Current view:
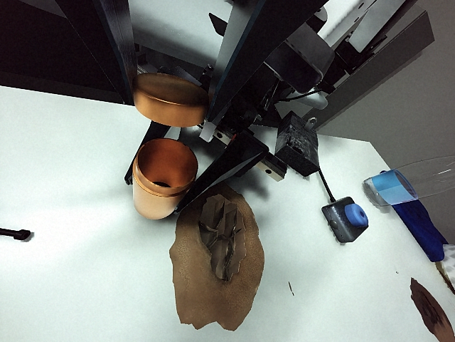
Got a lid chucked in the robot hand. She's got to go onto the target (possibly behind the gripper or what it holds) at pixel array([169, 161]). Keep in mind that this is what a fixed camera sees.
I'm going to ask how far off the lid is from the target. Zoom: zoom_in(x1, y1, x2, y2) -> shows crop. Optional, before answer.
zoom_in(60, 80, 250, 270)
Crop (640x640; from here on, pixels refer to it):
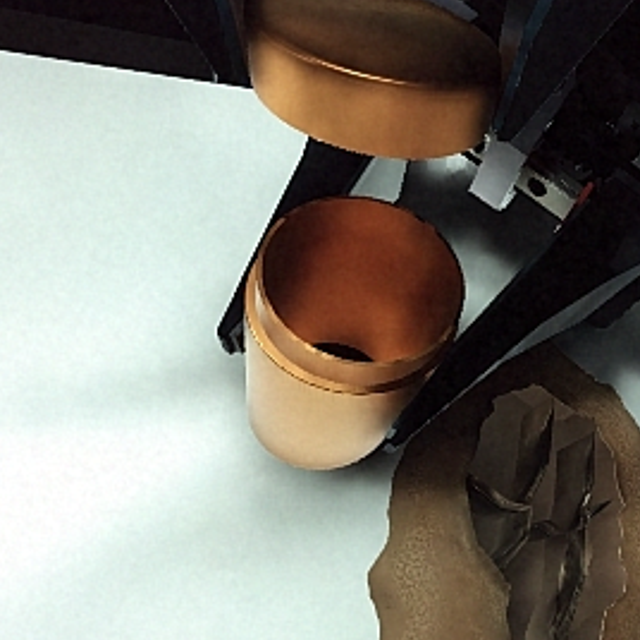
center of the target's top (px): [370, 274]
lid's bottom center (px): [380, 96]
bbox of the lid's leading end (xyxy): [251, 43, 490, 160]
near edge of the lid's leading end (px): [355, 153]
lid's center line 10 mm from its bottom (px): [385, 27]
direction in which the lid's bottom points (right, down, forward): [-0.31, 0.67, 0.67]
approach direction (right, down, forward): [-0.46, 0.46, 0.76]
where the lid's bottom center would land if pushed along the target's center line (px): [364, 164]
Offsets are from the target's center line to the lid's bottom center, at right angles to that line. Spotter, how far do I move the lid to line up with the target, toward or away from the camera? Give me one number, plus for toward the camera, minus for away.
+21 mm
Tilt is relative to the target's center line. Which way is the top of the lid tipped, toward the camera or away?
away
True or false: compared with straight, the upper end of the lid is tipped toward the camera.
False
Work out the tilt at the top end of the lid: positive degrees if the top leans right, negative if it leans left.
-9°
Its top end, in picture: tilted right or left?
left
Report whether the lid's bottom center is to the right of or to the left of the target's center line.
left
